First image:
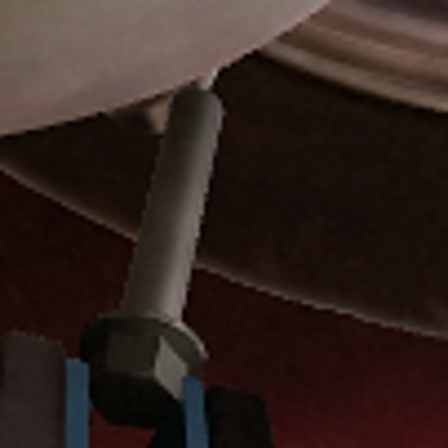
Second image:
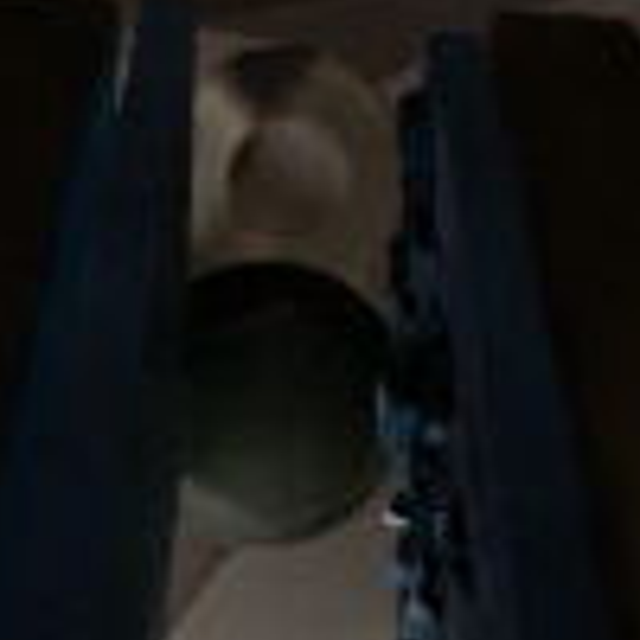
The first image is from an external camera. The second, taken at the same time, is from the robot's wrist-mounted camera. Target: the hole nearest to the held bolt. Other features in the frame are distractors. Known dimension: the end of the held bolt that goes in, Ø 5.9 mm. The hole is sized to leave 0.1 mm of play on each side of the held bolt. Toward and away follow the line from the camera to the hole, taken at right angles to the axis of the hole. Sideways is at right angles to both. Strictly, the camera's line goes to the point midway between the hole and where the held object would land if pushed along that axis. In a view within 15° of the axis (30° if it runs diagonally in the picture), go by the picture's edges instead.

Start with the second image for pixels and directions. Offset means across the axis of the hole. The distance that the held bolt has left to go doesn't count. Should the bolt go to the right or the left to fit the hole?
It should go to the right.

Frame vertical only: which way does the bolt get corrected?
Toward the top

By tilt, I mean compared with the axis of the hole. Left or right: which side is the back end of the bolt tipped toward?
Left
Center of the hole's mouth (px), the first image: (141, 85)
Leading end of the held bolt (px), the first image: (197, 103)
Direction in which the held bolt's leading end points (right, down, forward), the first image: [0.10, -0.58, 0.81]
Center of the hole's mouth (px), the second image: (286, 175)
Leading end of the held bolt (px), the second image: (195, 300)
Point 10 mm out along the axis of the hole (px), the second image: (328, 191)
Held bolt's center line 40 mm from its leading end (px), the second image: (283, 427)
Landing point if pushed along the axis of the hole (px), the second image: (175, 286)
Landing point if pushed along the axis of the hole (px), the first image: (210, 71)

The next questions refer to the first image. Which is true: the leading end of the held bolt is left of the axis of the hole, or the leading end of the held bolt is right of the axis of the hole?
Right
